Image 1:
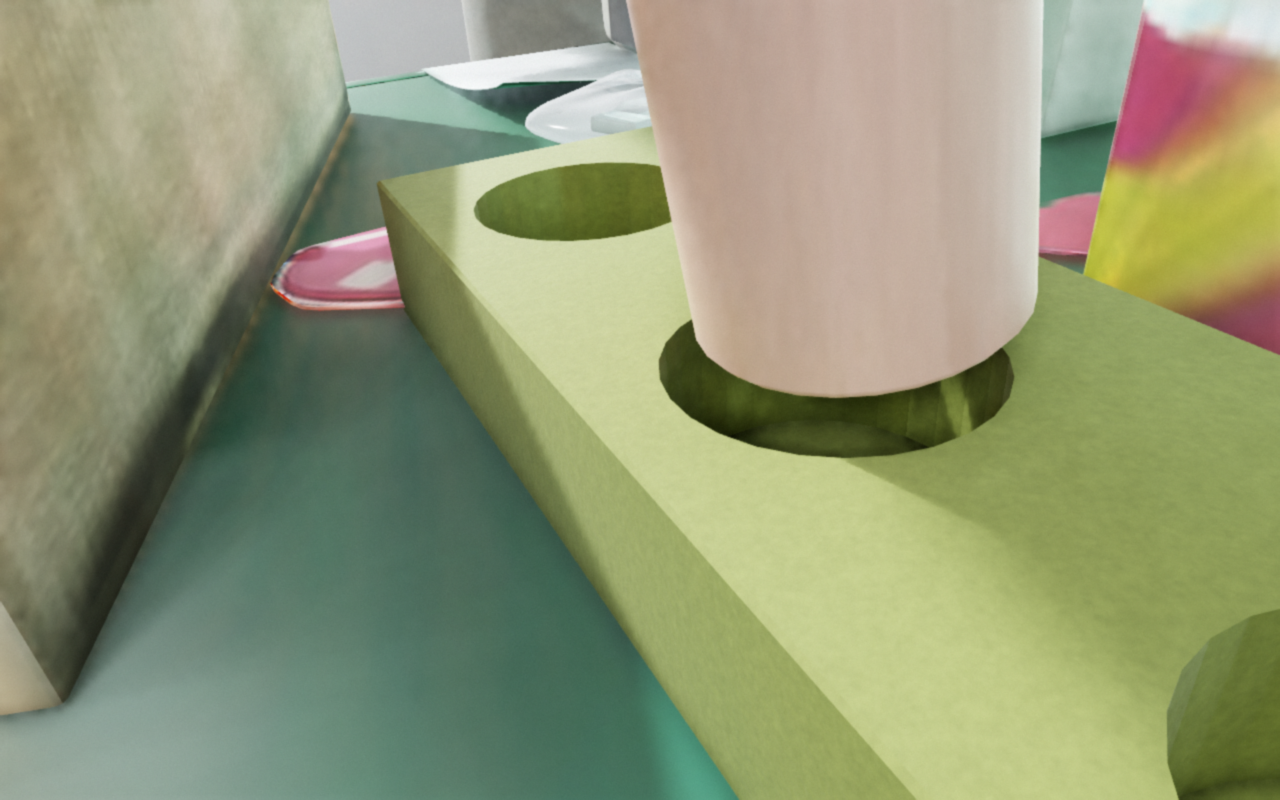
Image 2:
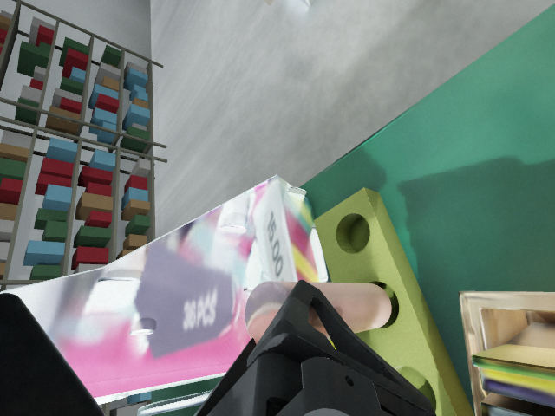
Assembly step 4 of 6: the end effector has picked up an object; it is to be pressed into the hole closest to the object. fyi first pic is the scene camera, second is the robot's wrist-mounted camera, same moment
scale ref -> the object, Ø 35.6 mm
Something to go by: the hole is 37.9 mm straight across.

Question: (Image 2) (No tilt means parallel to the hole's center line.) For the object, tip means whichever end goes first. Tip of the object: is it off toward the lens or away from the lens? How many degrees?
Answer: Away from the lens, 8.6°
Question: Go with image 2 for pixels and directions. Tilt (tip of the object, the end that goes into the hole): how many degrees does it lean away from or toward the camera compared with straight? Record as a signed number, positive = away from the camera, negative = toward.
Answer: 8.6°
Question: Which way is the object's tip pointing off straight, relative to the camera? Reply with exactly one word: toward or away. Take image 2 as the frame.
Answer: away
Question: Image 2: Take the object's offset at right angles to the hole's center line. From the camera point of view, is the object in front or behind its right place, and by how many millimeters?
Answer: Behind, 3.2 mm
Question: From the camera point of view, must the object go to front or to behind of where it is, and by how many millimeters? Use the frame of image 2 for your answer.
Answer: To front, 3.2 mm
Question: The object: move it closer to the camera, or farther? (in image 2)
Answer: Closer
